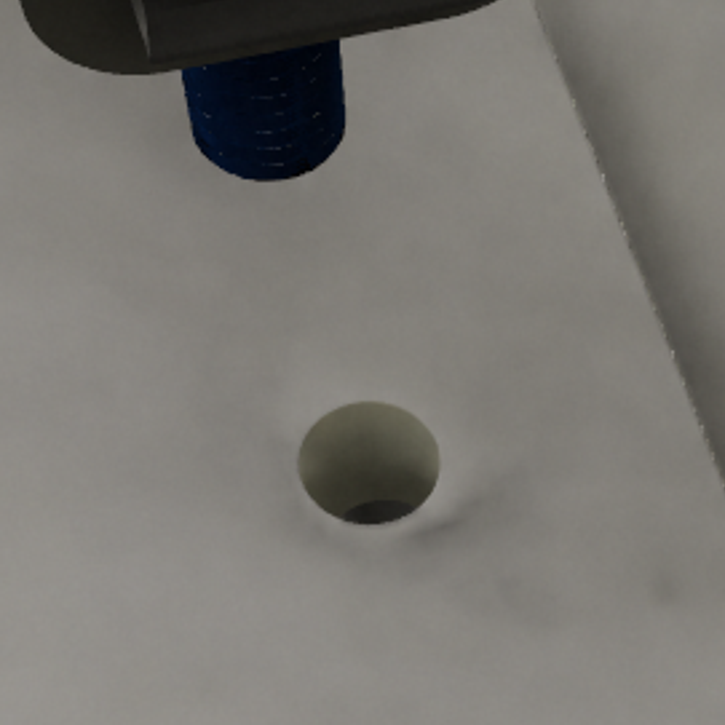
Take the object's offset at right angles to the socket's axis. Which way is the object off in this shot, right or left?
It's off to the left.

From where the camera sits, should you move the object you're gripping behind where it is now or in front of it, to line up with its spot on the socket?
In front

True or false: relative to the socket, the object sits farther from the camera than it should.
True

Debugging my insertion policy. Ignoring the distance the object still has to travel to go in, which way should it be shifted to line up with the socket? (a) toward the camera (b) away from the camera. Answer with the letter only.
a
